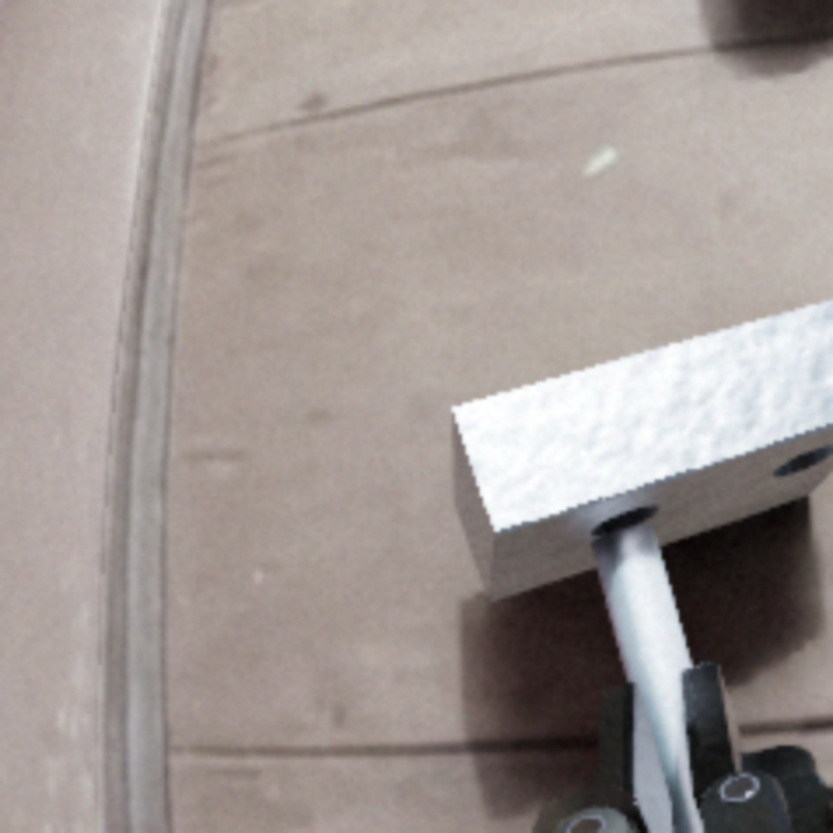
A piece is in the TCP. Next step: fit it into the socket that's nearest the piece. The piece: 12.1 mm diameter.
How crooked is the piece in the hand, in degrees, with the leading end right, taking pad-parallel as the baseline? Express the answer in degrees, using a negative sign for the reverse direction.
0

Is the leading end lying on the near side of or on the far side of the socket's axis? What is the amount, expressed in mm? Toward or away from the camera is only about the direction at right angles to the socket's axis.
Unclear from this view: somewhere between 10 mm to the near side and 3 mm to the far side. I'd look again from closer, or from another side.
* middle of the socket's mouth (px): (625, 521)
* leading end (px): (621, 534)
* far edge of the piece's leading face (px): (623, 539)
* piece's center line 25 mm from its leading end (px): (656, 661)
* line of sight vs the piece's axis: 80°
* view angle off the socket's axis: 77°
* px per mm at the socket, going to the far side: 1.2
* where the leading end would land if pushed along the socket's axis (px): (617, 524)
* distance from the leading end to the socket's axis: 2 mm
